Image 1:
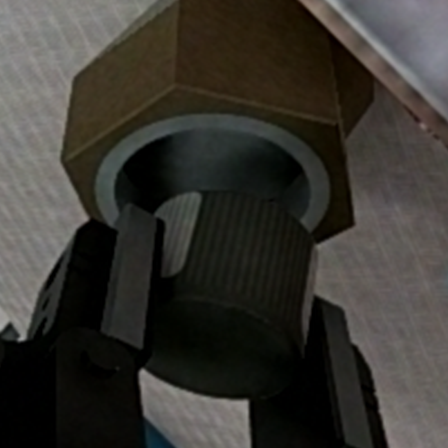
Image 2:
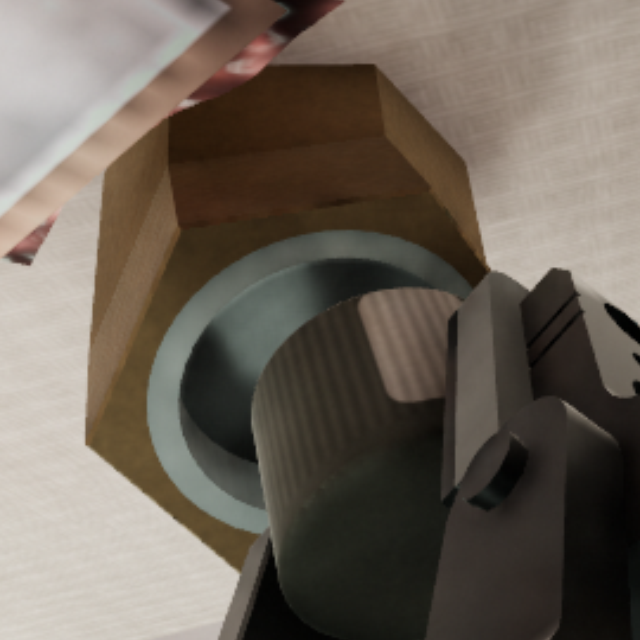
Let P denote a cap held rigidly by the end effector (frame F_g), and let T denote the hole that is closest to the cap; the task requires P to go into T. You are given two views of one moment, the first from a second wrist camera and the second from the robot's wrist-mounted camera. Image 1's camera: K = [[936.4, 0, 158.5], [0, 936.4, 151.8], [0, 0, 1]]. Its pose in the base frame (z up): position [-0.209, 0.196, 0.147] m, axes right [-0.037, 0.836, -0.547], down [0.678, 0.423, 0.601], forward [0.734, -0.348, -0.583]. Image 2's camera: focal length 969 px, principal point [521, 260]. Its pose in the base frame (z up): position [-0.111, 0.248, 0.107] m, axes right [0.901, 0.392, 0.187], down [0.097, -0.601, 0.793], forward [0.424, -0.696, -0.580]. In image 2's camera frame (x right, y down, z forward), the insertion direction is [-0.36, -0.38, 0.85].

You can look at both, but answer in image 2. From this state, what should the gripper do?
Swing the cap's tail end 4° right and 10° towards the camera, pivoting on its leading end. Shift the cap 6 mm left. Then slide it straight in.
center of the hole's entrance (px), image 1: [211, 196]
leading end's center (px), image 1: [232, 243]
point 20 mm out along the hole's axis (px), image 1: [210, 288]
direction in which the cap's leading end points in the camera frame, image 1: [0.23, -0.73, 0.65]
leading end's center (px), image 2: [387, 393]
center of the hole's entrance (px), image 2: [333, 393]
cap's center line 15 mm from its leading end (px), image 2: [419, 488]
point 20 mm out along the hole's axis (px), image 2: [371, 488]
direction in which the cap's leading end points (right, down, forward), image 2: [-0.33, -0.55, 0.77]
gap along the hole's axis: 7 mm
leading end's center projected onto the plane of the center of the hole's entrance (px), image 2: [372, 364]
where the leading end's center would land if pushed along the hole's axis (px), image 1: [232, 212]
